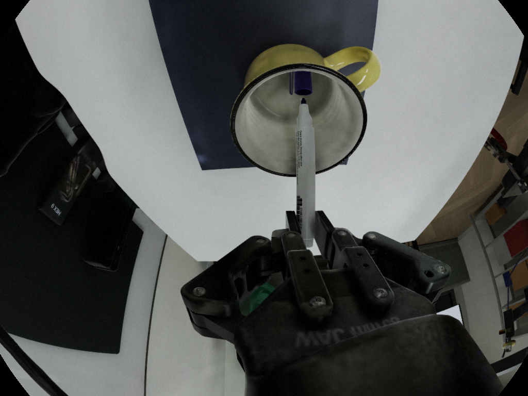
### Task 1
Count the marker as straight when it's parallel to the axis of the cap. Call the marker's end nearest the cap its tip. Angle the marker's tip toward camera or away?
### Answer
toward
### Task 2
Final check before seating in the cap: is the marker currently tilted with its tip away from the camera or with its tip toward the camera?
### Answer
It is tilted with its tip 6° away from the camera.
